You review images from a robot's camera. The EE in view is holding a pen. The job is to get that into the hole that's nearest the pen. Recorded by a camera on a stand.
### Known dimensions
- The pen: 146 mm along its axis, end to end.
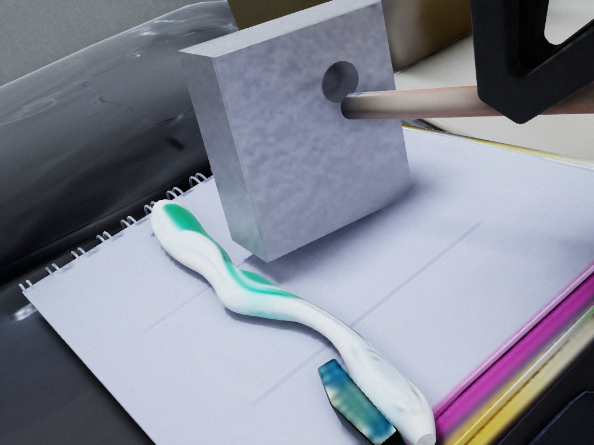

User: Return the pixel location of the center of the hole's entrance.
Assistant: [340, 82]
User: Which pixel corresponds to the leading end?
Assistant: [350, 106]
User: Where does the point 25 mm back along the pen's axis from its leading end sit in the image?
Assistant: [408, 103]
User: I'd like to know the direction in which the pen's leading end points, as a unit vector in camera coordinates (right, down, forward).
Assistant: [-0.67, -0.09, 0.74]
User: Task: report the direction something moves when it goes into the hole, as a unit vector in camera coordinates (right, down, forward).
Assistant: [-0.50, -0.26, 0.82]
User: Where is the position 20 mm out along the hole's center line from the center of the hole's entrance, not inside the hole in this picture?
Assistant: [376, 88]
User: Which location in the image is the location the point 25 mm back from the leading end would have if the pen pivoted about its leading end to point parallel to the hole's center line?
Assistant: [396, 116]
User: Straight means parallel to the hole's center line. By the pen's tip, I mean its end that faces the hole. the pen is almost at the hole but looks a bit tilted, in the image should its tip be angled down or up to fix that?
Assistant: its tip should be angled up.
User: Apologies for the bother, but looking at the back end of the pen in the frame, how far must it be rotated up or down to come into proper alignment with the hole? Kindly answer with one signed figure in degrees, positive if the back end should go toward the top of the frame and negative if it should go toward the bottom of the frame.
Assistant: -10°
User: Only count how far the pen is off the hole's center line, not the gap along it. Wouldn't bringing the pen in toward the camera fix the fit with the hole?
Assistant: Yes
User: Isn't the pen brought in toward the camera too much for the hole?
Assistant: No
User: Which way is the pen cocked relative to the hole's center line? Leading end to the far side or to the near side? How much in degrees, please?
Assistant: near side, 10°
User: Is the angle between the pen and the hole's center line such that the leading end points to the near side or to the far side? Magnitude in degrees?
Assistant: near side, 10°
